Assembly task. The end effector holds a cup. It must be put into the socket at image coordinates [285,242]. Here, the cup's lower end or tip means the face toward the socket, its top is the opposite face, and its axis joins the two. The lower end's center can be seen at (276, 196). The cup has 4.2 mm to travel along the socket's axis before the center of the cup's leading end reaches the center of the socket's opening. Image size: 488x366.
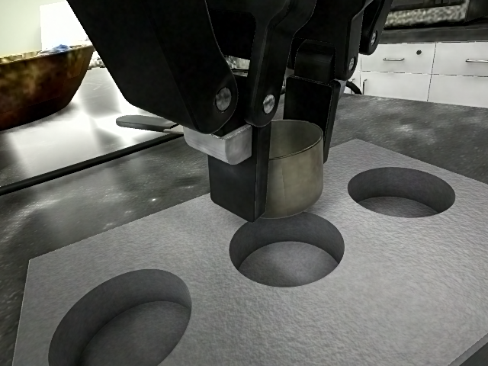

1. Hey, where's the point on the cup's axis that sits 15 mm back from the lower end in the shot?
(272, 165)
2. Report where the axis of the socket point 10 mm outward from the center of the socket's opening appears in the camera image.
(283, 220)
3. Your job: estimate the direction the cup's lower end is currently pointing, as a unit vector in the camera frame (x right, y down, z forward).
[0.15, 0.87, 0.48]
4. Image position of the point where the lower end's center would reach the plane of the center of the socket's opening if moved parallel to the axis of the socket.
(277, 204)
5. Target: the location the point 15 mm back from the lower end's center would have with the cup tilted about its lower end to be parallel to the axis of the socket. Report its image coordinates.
(273, 165)
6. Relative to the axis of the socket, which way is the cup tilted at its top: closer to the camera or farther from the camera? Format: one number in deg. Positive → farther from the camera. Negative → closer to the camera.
0
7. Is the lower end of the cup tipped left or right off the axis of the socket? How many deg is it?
1 deg right
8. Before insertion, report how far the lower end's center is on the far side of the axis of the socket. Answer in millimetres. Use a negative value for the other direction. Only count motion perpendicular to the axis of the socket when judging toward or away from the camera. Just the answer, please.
+26
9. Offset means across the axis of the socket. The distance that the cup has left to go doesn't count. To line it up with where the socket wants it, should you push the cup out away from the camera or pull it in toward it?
Pull in
